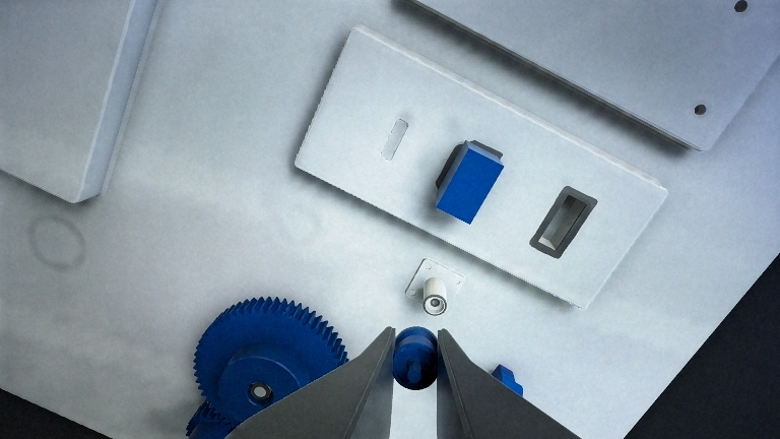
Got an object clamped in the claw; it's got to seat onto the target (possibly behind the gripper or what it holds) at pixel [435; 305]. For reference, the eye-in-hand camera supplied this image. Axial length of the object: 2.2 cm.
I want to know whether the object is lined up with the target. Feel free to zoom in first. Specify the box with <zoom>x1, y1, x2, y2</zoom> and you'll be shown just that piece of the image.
<zoom>320, 269, 490, 439</zoom>
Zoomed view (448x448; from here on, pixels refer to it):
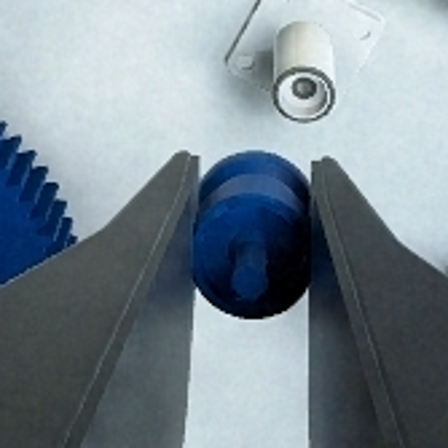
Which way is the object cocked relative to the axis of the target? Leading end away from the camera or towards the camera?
away
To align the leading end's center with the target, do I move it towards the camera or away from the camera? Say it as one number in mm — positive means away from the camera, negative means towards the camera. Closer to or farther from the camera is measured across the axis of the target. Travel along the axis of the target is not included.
-2.6
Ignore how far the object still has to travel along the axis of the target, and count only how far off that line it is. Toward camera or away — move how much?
2.6 mm toward the camera.
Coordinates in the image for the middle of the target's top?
(304, 96)
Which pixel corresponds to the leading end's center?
(255, 211)
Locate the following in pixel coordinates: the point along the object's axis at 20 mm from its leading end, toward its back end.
(249, 276)
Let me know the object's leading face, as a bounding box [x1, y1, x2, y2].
[192, 149, 318, 272]
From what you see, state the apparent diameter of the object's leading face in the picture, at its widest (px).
127 px
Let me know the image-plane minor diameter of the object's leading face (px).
122 px
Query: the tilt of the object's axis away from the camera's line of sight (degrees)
18°
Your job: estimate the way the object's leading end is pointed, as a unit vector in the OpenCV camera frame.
[0.08, -0.06, 0.99]
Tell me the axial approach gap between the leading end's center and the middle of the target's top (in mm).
23.9 mm
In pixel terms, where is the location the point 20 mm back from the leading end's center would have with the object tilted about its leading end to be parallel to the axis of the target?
(248, 321)
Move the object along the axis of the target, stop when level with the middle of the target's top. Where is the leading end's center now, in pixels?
(260, 112)
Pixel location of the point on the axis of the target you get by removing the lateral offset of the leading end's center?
(304, 194)
